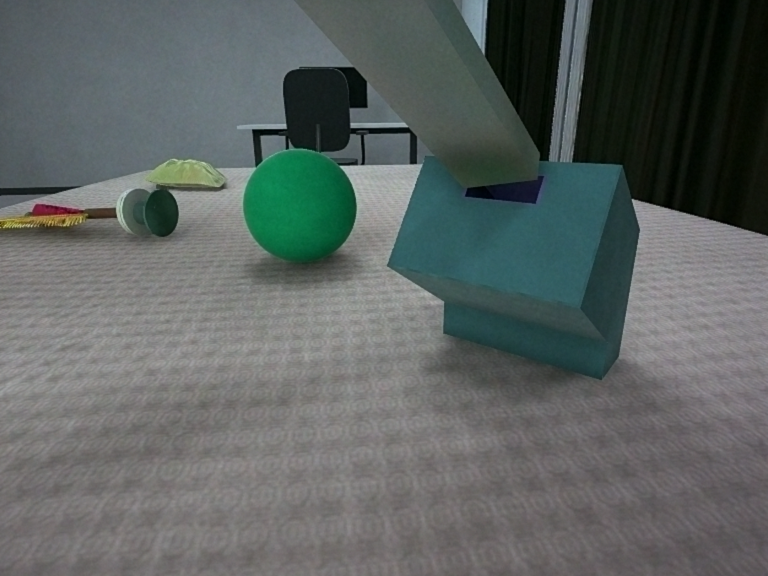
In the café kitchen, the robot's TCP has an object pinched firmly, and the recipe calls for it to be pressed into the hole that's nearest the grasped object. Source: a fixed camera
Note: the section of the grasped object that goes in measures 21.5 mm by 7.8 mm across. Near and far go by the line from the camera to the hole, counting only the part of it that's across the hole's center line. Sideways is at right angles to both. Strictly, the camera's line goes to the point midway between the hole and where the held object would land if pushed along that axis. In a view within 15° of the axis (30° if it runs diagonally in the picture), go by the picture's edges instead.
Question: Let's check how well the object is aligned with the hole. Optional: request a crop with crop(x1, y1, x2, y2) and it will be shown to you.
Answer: crop(370, 10, 610, 250)
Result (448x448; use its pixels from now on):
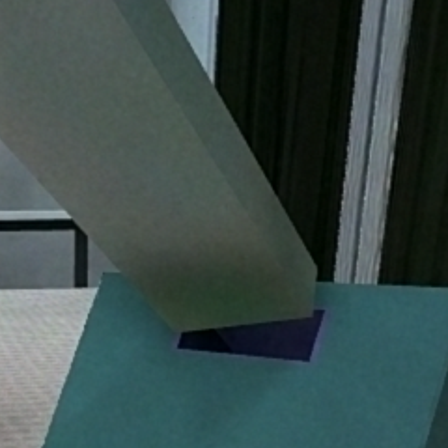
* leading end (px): (243, 301)
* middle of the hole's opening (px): (247, 329)
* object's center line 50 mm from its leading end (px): (84, 82)
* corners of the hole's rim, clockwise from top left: (192, 300), (325, 309), (309, 361), (176, 348)
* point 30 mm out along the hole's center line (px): (170, 224)
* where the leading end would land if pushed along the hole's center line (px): (253, 315)
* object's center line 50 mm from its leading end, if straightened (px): (88, 79)

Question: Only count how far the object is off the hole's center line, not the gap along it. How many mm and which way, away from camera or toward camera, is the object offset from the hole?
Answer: 1.5 mm away from the camera.

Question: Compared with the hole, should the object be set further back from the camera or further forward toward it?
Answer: Further forward

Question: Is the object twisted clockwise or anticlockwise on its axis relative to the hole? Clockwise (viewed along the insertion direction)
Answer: anticlockwise

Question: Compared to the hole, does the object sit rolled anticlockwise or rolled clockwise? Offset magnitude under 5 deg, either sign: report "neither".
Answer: anticlockwise
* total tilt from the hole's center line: 0.6 deg
